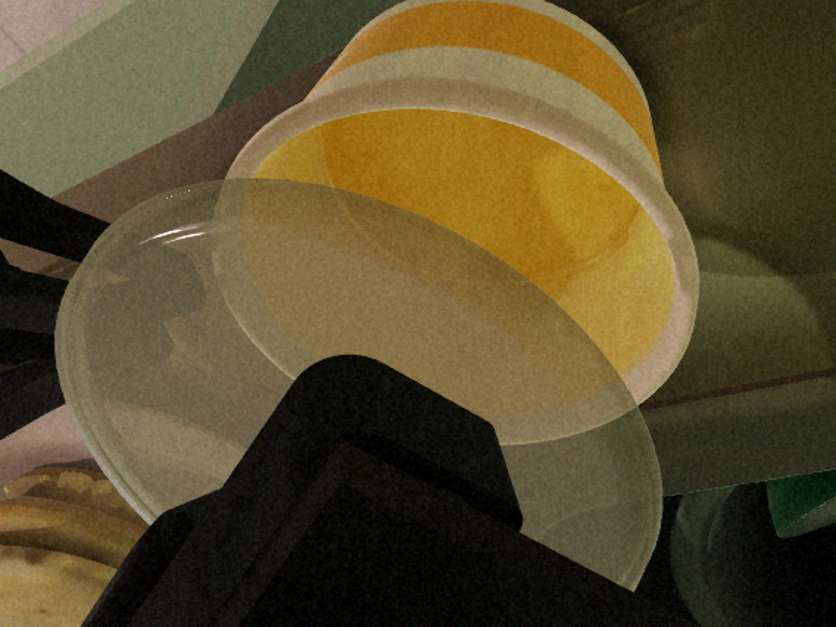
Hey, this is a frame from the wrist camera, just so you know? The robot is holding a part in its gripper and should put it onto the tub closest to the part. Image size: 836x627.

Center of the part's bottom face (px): [348, 443]
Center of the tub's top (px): [446, 299]
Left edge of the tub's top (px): [208, 235]
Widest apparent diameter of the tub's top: 495 px
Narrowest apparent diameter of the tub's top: 338 px
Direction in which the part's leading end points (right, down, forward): [0.32, -0.59, 0.74]
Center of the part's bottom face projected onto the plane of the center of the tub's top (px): [394, 288]

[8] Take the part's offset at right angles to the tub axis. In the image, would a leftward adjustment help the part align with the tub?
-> No

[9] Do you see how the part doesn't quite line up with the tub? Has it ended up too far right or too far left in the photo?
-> It's ended up too far left.

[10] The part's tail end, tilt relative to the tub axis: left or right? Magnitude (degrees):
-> Left, 10°

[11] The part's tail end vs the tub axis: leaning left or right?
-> Left

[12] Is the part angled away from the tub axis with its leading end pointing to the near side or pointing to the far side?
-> Far side

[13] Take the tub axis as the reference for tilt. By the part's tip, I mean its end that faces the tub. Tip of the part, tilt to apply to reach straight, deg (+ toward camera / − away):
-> 4°
